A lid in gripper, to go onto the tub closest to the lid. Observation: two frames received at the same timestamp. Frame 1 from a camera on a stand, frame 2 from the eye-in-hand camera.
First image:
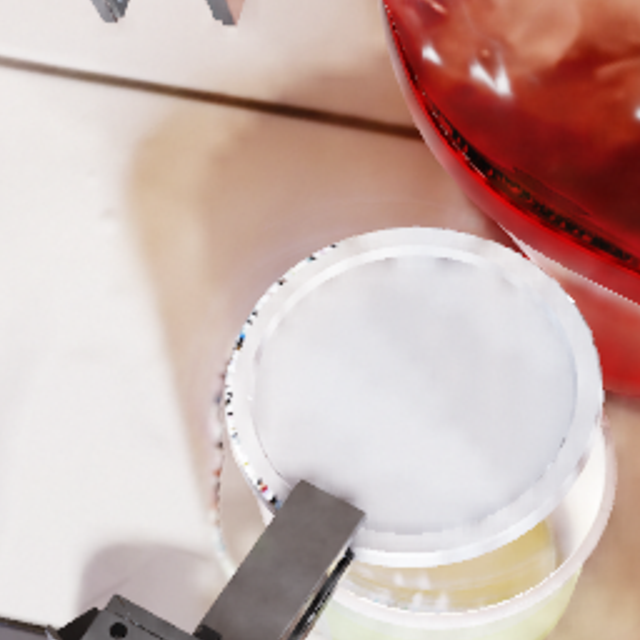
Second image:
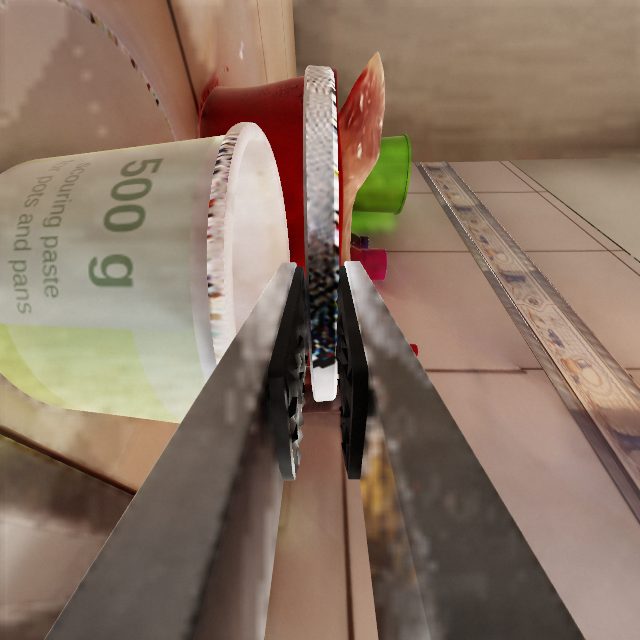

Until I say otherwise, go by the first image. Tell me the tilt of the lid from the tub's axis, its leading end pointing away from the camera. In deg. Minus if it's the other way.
-1
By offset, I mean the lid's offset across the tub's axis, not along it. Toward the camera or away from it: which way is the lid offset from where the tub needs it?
Away
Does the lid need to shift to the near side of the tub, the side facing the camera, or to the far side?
near
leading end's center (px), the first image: [412, 397]
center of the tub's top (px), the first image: [432, 461]
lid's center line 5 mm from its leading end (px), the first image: [412, 390]
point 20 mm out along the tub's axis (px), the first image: [432, 434]
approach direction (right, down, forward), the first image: [0.12, 0.48, 0.87]
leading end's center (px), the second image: [314, 255]
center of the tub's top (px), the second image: [275, 292]
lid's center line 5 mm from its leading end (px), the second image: [325, 255]
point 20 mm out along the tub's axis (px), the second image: [320, 291]
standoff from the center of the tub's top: 17.2 mm
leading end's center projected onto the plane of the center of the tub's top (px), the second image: [276, 255]
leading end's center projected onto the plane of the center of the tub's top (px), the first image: [413, 420]
